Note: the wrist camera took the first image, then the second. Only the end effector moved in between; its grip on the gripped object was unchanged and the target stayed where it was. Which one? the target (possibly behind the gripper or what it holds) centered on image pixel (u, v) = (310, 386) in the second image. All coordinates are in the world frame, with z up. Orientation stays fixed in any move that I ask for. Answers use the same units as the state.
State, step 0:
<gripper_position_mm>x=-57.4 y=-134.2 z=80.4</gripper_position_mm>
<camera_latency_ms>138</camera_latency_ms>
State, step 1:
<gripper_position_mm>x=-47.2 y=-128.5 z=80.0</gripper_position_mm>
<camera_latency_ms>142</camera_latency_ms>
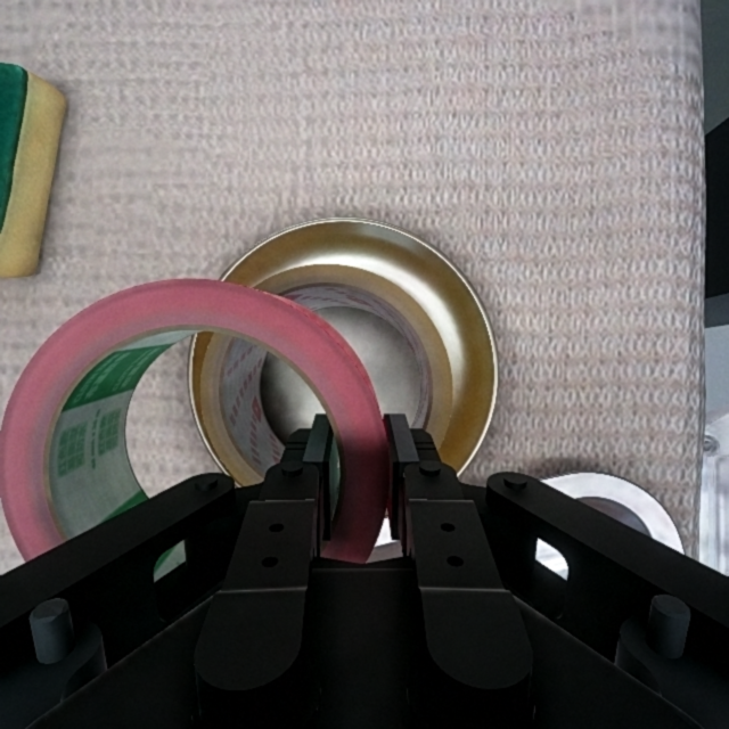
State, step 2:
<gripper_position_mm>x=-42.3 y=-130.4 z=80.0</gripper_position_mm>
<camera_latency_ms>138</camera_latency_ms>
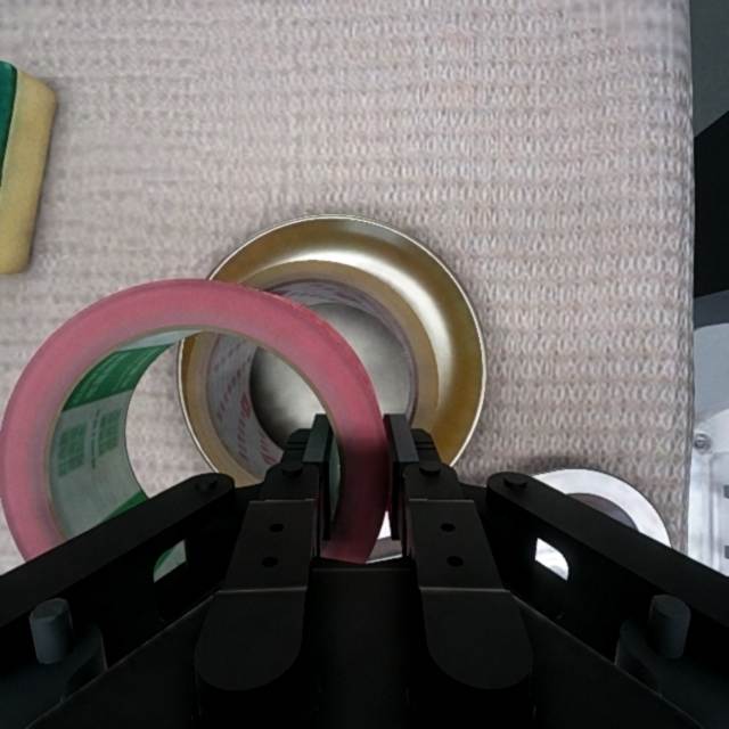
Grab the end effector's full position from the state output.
x=-42.3 y=-130.4 z=80.0
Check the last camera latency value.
138 ms
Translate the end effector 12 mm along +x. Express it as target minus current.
x=12.0 y=0.0 z=0.0
